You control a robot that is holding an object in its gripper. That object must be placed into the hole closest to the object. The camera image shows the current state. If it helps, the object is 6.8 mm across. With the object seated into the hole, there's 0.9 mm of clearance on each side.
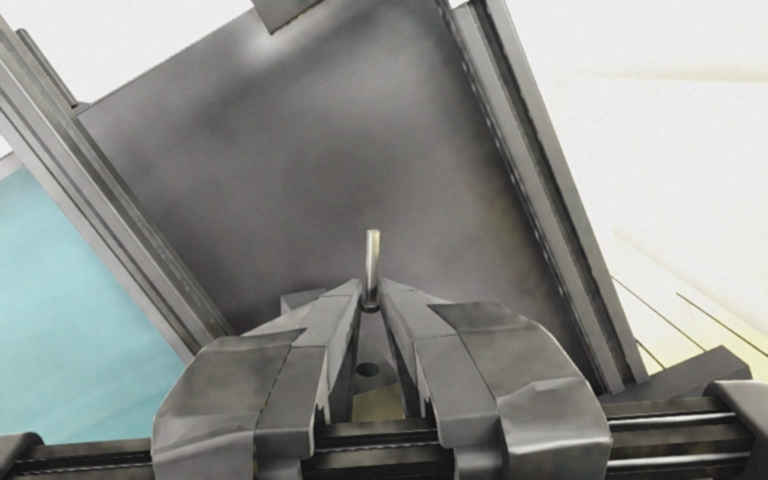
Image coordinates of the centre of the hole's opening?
(367, 369)
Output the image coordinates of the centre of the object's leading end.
(370, 309)
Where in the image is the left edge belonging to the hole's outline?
(355, 369)
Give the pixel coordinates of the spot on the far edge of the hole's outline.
(367, 362)
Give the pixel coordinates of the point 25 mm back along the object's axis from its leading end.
(372, 242)
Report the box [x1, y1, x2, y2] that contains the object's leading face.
[360, 305, 379, 314]
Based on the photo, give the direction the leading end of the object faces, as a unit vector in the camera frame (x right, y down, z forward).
[-0.03, 0.95, 0.32]
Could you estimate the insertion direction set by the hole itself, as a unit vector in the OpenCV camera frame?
[-0.04, 0.94, 0.34]
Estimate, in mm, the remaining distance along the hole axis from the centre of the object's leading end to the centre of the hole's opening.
21 mm
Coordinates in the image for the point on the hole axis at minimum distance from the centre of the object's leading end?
(369, 316)
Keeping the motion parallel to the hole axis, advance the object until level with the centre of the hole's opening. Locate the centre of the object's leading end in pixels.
(368, 361)
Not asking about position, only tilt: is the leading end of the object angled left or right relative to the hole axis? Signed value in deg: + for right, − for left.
0
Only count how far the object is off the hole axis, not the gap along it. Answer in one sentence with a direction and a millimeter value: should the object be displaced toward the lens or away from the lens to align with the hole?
It should be displaced 5 mm toward the lens.
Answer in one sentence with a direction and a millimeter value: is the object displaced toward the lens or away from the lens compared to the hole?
It is displaced 5 mm away from the lens.
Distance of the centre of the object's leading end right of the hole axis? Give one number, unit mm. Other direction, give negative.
0
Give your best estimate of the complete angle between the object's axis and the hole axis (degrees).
1°
